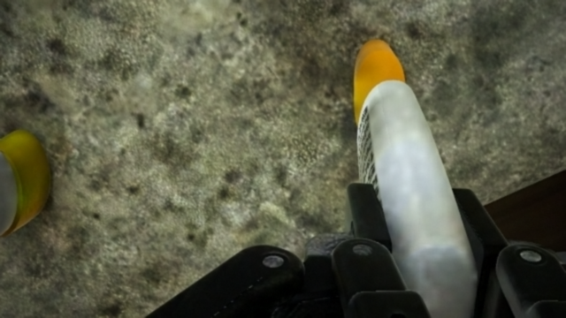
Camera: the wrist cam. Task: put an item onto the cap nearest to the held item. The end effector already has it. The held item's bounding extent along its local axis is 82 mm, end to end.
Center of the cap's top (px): [379, 99]
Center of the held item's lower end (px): [387, 131]
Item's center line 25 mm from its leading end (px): [396, 172]
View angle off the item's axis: 31 degrees
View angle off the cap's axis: 16 degrees
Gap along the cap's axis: 35.9 mm
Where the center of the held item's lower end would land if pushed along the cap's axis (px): [380, 103]
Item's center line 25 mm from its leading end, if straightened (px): [393, 157]
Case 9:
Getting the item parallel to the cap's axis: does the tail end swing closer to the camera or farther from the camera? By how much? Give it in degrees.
13 degrees closer
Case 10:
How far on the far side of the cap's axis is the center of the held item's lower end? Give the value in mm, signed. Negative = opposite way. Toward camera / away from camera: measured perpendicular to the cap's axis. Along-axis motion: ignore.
1.6
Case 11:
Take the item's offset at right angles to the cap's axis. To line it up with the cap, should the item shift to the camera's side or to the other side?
the camera's side
